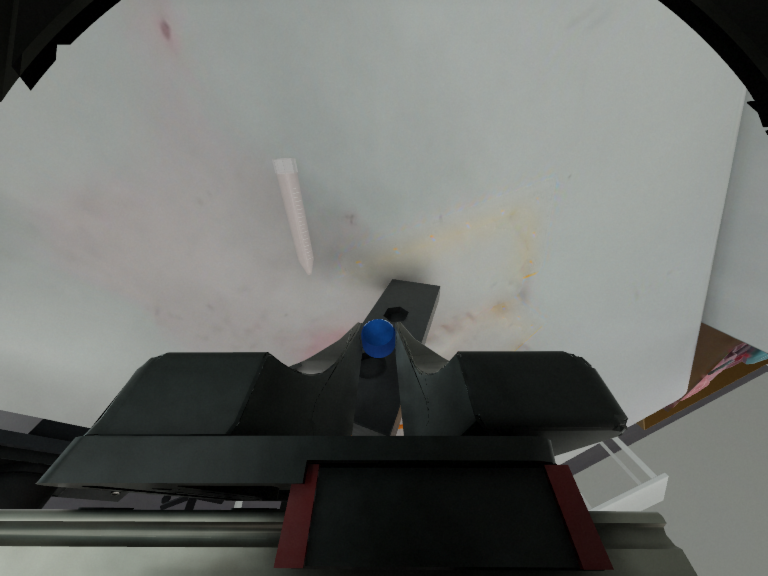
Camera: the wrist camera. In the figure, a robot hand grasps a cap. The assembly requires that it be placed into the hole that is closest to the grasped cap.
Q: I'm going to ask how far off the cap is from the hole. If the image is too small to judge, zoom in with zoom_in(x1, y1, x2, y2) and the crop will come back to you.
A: zoom_in(310, 310, 410, 410)
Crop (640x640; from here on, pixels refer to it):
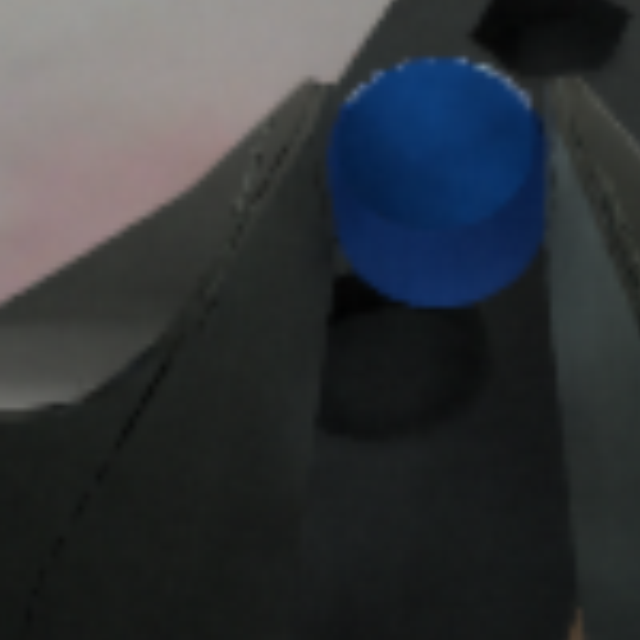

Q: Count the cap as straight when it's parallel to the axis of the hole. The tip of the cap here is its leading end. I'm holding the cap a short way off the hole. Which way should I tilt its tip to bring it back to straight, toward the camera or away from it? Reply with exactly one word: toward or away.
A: toward

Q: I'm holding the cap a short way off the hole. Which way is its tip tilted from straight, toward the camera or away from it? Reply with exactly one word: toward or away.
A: away

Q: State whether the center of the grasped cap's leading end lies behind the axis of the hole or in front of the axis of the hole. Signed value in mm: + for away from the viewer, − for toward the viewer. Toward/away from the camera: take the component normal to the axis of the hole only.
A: -3.9

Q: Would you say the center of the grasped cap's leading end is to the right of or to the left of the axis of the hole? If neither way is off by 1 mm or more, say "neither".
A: right

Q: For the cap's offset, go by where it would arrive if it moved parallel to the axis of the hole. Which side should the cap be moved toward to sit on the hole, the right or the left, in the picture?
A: left
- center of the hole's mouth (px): (381, 347)
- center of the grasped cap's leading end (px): (441, 207)
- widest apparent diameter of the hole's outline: 214 px
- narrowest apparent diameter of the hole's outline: 171 px
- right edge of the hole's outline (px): (486, 332)
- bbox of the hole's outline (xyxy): [275, 265, 487, 439]
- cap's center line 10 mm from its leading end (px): (436, 154)
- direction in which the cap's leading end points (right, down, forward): [0.03, 0.67, 0.74]
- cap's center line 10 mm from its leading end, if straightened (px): (434, 133)
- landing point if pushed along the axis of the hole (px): (456, 366)
